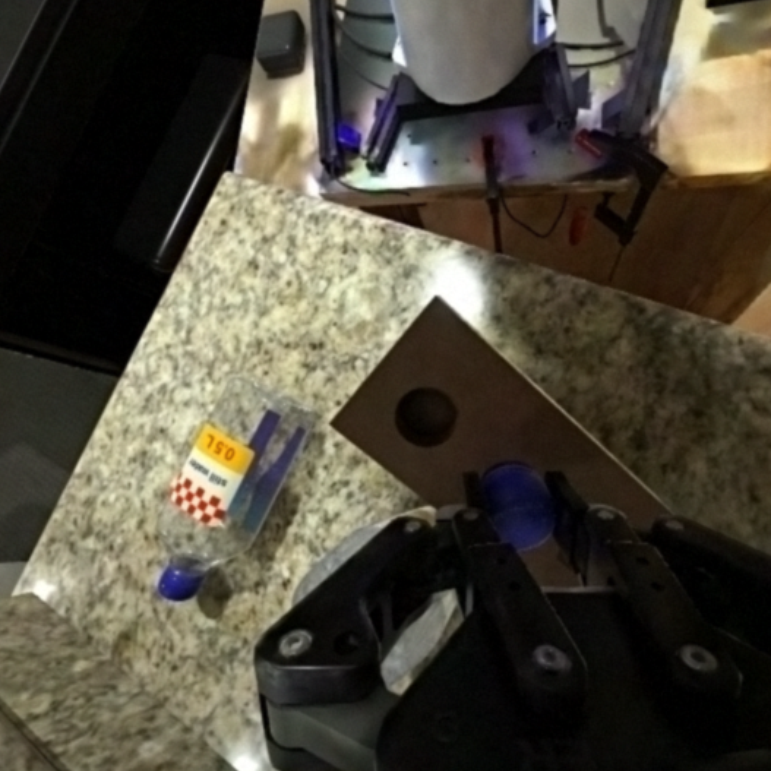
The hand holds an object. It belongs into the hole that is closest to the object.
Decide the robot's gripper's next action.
Tilt the object's tail end 10° towards the camera, pivoting on its leading end. Move the object 16 mm away from the camera. Then slide it straight in.
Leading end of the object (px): (510, 490)
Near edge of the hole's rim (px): (502, 461)
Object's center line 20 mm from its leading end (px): (518, 522)
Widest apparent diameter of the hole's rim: 61 px
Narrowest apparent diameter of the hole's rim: 53 px
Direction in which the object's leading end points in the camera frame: [0.00, -0.46, 0.89]
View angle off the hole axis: 30°
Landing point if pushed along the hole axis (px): (502, 461)
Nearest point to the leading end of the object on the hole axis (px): (517, 520)
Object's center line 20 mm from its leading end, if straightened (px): (516, 515)
